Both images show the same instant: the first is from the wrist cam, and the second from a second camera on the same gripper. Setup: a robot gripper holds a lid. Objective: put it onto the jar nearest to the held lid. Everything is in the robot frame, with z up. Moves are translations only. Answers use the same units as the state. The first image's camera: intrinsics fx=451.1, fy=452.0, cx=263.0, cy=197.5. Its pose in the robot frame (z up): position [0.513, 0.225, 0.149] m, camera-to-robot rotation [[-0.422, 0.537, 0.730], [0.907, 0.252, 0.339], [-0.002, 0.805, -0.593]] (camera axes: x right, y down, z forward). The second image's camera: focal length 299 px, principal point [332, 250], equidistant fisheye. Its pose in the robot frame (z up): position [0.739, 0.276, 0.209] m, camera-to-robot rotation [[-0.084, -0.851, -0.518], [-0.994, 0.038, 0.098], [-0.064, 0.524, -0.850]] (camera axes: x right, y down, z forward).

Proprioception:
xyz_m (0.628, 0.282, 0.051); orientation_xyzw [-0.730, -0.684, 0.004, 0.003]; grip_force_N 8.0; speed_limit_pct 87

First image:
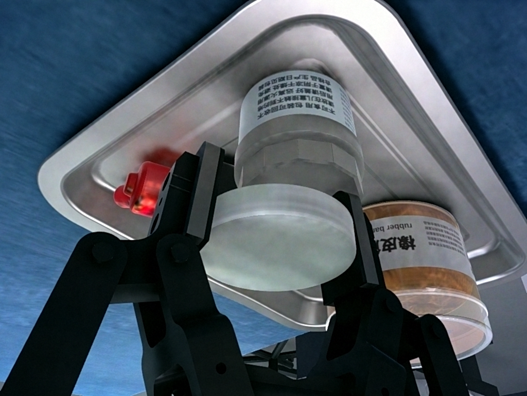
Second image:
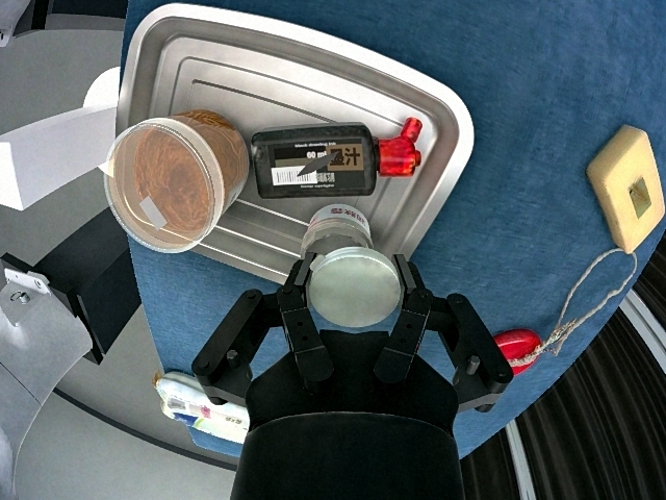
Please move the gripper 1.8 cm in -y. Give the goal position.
(0.628, 0.264, 0.051)

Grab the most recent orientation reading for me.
[-0.730, -0.684, 0.004, 0.003]

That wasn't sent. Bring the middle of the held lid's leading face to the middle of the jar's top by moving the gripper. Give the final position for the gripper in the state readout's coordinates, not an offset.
(0.630, 0.294, 0.033)
